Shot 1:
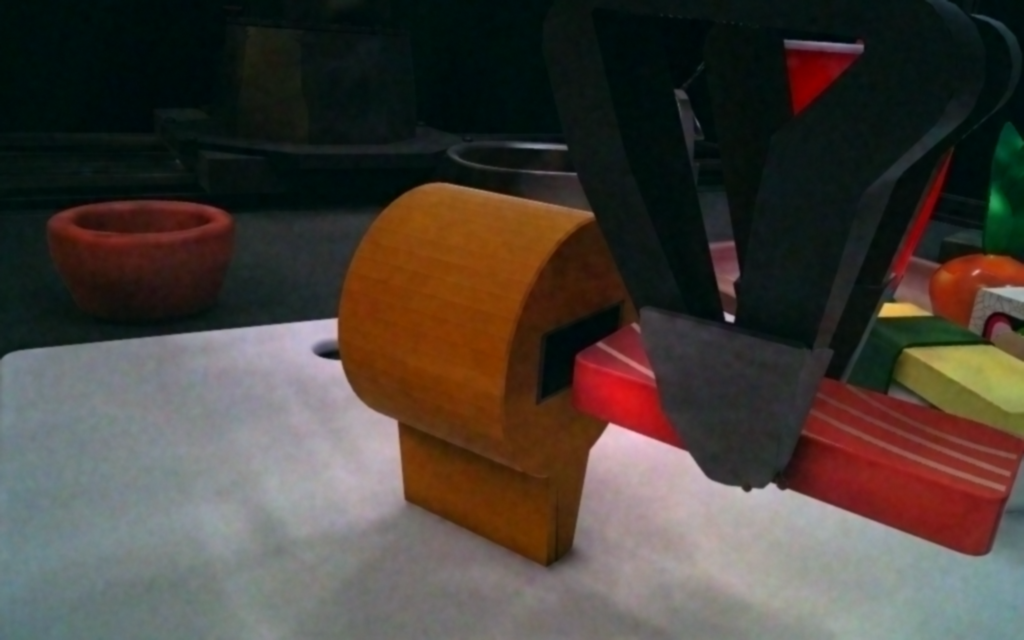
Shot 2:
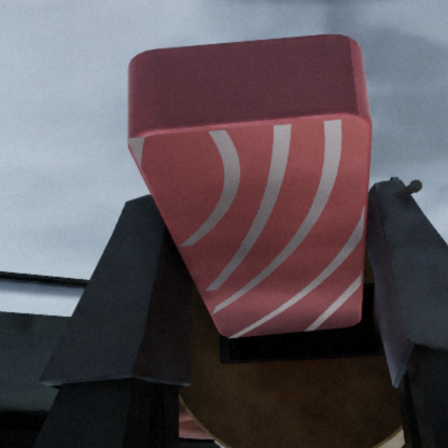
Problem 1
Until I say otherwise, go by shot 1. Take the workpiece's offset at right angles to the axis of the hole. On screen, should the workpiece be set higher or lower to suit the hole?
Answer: higher

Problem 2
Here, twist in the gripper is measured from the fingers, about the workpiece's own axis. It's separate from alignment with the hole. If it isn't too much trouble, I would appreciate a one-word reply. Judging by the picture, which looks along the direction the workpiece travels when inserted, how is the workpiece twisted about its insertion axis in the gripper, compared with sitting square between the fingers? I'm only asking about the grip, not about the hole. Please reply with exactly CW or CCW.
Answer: CCW

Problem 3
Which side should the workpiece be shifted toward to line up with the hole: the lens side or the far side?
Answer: the lens side

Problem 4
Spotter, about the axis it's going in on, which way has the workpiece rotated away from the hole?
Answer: Counterclockwise
